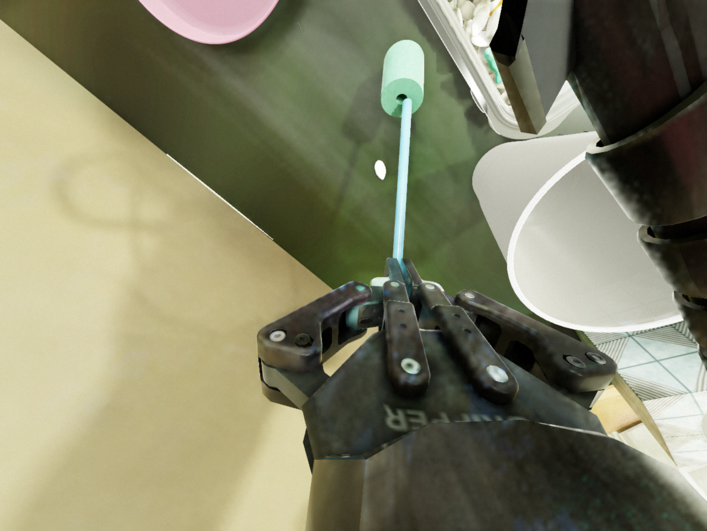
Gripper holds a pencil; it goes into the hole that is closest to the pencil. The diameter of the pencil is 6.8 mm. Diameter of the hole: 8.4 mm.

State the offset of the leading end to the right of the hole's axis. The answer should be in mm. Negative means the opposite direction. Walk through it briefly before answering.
Leading end at [407, 101], hole at [401, 99]
Gap along the axis ≈ 2.1 mm
Pushed straight in, it lands at [407, 98]
Its miss has a component of 5.8 px right
Scale that way ≈ 1.38 px/mm
Offset = 5.8 / 1.38 = 4.2 mm
So: 4.2
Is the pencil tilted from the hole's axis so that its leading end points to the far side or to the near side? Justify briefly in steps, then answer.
Leading end at [407, 101]
50 mm back along its center line: [403, 165]
If it were straight, that would be at [404, 156]
The difference has a component of 10.6 px to the far side
At about 1.03 px/mm, that's 10.6 / 1.03 = 10.3 mm
Its back end leans asin(10.3 / 50) = 12° that way, so its leading end points to the near side
So: near side
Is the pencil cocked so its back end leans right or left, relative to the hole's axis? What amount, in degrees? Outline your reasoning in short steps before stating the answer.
Leading end at [407, 101]
50 mm back along its center line: [403, 165]
If it were straight, that would be at [404, 156]
The difference has a component of 0.7 px left
At about 1.46 px/mm, that's 0.7 / 1.46 = 0.5 mm
Its back end leans asin(0.5 / 50) = 1° that way, so its leading end points right
So: 1° left
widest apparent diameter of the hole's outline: 12 px
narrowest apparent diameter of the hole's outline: 10 px
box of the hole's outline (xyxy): [395, 93, 407, 104]
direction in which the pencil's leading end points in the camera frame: [0.08, -0.99, 0.10]
